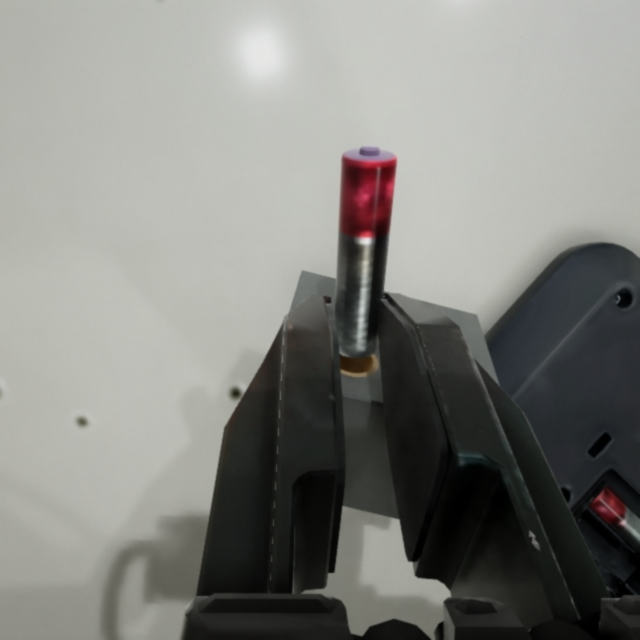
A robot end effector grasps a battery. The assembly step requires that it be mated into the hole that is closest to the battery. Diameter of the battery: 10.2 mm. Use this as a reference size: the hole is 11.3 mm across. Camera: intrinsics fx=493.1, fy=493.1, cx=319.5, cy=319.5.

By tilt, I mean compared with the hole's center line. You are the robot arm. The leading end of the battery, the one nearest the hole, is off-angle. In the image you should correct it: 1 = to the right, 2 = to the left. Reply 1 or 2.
2
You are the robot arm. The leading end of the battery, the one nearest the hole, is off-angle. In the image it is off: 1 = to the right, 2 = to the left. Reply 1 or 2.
1
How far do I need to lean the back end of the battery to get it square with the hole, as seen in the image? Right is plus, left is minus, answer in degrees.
12°
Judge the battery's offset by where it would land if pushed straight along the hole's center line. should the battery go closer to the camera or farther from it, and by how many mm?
farther from the camera, 1.6 mm
